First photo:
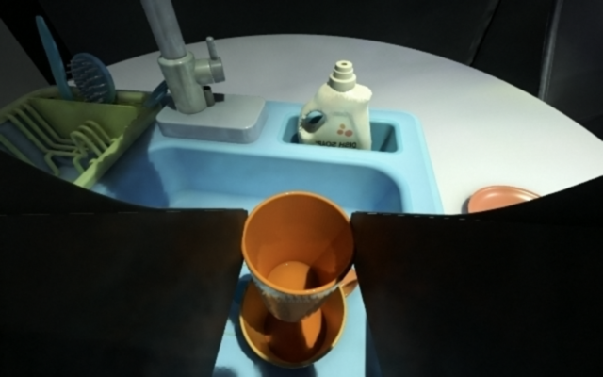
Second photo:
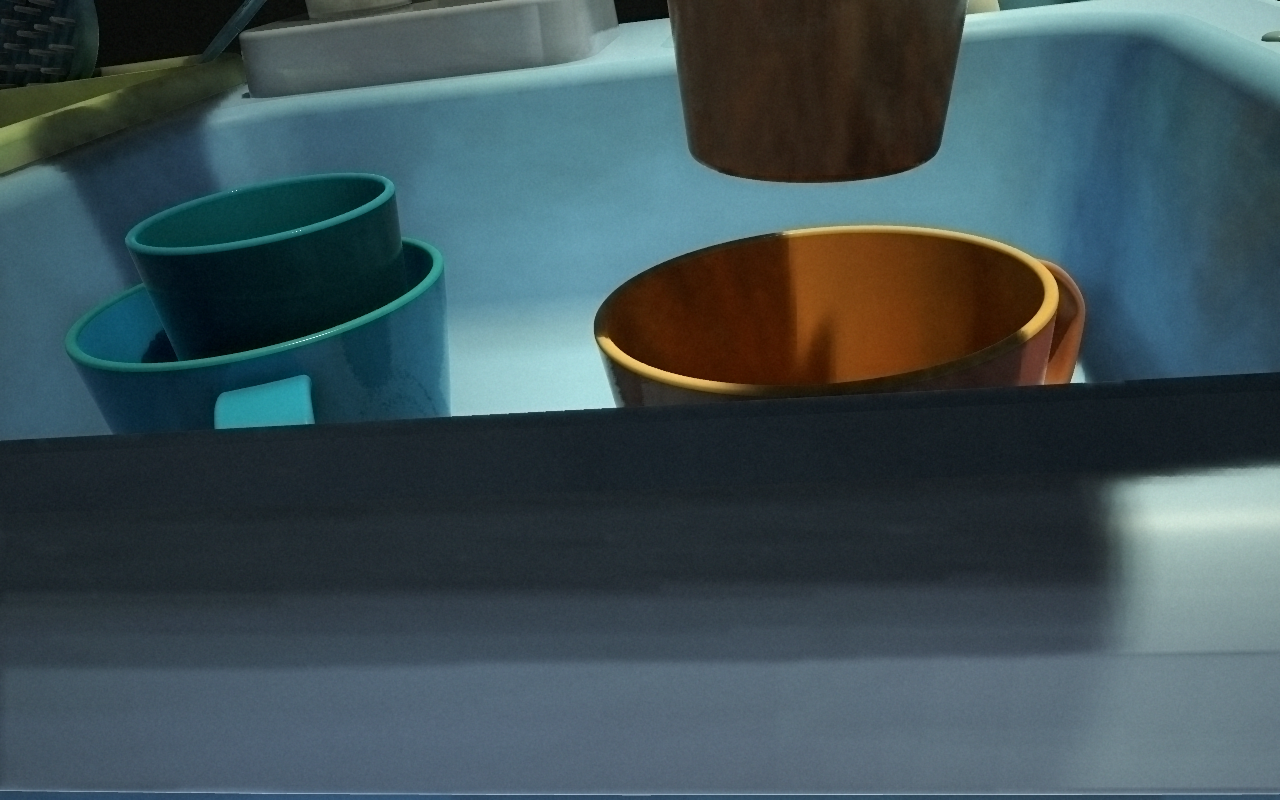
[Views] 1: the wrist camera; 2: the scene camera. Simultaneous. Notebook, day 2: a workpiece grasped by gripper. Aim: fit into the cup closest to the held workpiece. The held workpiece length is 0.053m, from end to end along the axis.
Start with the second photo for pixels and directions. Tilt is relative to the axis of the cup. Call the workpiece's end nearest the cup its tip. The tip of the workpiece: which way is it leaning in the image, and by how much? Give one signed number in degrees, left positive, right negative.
5°

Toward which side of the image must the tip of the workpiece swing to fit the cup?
Right
